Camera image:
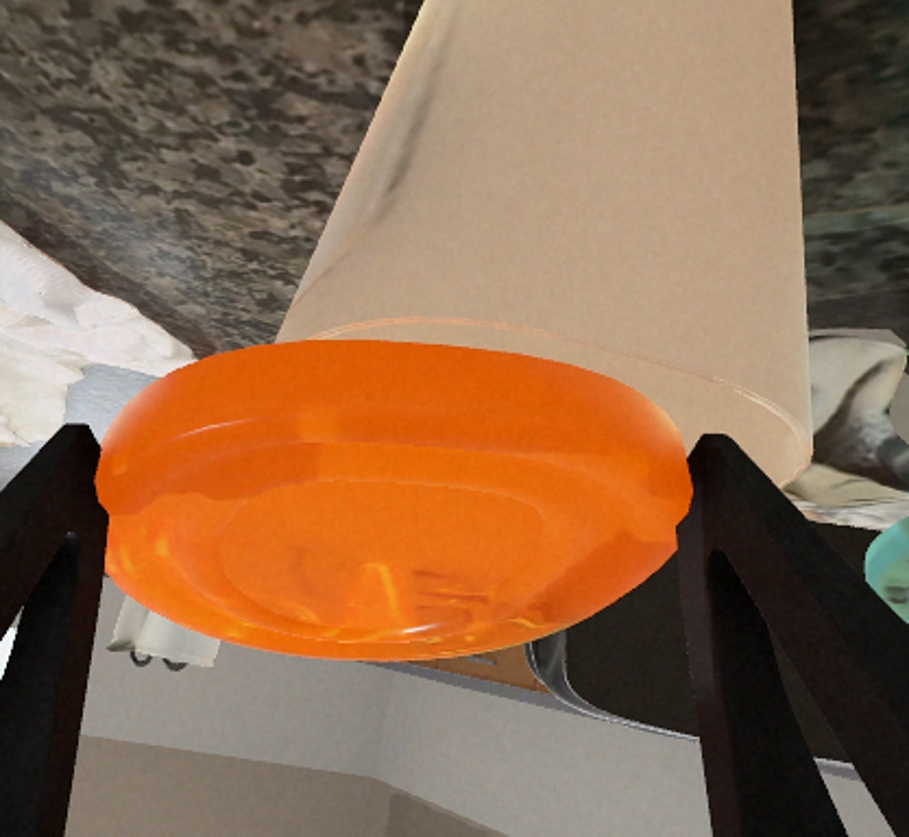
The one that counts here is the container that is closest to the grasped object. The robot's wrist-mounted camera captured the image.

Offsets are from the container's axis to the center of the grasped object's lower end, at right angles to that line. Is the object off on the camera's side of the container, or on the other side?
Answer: the other side

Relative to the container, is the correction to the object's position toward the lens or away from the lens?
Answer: Toward the lens

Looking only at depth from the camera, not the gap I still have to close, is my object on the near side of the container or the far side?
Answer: It's on the far side.

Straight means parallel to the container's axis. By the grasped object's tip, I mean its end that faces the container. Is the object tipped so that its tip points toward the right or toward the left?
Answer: Its tip points toward the left.

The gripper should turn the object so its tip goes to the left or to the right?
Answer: So the tip goes to the right.

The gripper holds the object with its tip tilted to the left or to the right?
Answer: The tip is tilted to the left.

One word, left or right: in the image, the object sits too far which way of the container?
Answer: left

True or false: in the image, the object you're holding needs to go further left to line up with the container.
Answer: False

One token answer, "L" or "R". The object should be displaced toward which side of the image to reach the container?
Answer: R

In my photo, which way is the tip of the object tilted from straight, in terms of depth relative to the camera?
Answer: Away from the camera
